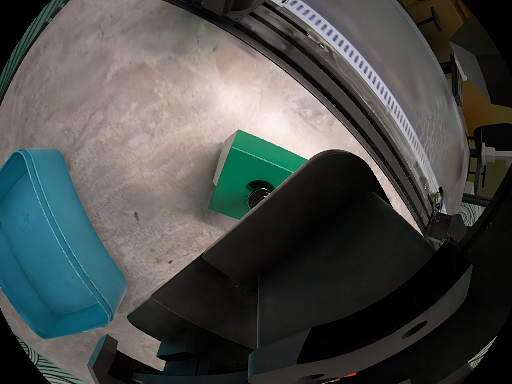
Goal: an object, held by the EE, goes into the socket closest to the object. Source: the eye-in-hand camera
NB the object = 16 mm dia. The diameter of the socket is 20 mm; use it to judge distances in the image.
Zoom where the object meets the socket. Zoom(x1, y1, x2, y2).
zoom(230, 120, 330, 220)
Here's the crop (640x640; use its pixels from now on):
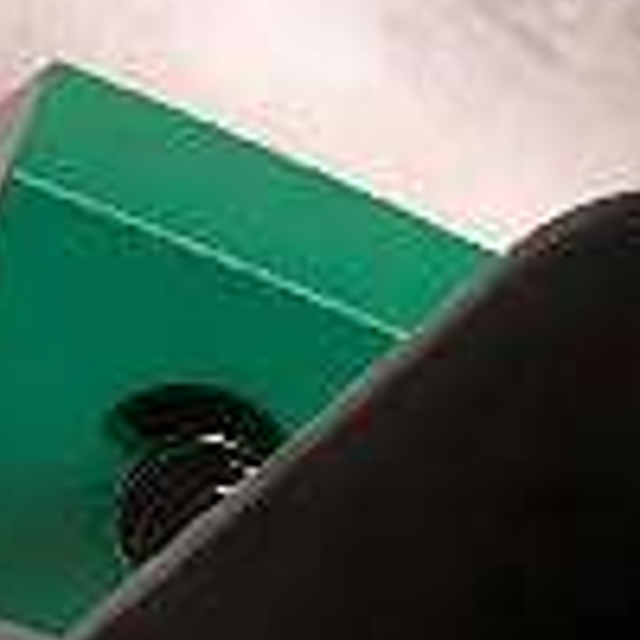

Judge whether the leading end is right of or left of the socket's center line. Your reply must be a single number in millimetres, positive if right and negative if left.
0.4

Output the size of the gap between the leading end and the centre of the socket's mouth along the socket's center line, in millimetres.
3.4 mm

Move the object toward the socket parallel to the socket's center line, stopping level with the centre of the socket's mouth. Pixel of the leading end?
(194, 470)

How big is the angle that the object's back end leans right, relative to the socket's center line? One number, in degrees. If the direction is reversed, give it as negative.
16

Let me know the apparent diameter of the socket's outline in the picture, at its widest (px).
211 px

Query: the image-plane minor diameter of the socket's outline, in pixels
162 px

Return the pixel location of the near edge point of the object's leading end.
(196, 425)

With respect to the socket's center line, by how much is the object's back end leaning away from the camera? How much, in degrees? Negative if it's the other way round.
-5

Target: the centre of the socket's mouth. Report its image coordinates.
(189, 469)

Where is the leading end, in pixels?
(191, 493)
